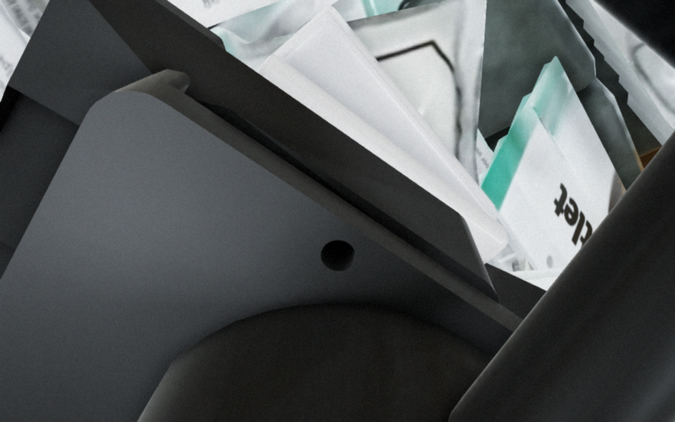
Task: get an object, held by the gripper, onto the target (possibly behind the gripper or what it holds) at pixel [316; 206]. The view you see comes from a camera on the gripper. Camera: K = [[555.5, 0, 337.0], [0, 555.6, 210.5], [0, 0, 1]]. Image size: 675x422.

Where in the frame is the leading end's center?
(312, 239)
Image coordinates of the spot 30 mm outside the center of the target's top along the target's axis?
(307, 262)
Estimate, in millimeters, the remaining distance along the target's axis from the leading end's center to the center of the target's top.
7.0 mm
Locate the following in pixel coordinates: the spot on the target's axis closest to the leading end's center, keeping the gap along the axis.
(314, 217)
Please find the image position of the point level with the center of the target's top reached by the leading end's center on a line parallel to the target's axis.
(313, 227)
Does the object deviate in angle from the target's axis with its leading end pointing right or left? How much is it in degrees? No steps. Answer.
5° right
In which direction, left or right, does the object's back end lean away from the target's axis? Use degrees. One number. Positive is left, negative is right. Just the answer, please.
5
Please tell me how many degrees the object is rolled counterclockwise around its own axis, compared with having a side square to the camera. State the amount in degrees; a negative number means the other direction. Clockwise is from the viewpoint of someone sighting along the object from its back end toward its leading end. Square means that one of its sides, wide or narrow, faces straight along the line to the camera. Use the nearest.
-21
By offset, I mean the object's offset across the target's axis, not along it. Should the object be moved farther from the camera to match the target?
No
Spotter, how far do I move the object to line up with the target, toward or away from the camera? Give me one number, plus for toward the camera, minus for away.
+8.7 mm
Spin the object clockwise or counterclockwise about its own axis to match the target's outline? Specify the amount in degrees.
13° clockwise
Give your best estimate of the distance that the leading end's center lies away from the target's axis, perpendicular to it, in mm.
8.7
